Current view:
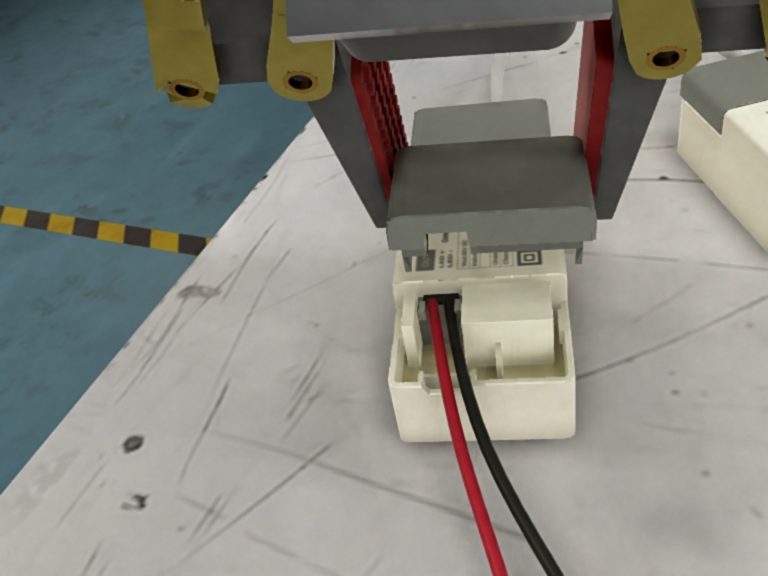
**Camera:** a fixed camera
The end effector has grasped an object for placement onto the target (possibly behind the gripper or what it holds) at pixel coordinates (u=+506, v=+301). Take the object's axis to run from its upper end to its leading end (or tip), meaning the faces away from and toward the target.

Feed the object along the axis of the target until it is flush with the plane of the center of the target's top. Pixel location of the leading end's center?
(496, 292)
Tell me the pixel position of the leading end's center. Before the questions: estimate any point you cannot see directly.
(491, 237)
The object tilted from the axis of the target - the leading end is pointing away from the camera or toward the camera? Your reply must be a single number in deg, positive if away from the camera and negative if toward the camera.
0
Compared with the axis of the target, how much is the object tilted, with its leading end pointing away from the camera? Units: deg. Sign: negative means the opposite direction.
0
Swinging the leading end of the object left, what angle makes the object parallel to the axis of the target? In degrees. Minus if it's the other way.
-1
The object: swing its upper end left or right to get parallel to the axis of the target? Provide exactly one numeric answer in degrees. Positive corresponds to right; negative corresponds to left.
-1
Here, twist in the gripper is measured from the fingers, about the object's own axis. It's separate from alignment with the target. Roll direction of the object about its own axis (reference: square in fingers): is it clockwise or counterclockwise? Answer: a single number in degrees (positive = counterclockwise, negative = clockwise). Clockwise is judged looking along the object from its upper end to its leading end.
+1
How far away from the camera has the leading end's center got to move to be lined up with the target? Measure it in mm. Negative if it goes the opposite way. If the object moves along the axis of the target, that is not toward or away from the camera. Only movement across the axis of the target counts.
-3.3
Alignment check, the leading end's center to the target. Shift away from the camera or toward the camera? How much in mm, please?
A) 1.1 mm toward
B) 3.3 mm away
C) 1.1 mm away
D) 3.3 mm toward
D
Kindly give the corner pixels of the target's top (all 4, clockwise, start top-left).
(461, 285), (550, 279), (554, 319), (461, 324)
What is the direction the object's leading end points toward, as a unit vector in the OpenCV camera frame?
[0.13, 0.74, 0.66]
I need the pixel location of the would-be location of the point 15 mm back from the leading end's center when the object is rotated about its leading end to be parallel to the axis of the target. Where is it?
(486, 179)
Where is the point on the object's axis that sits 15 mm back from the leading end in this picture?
(488, 179)
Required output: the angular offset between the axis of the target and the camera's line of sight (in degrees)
47 degrees
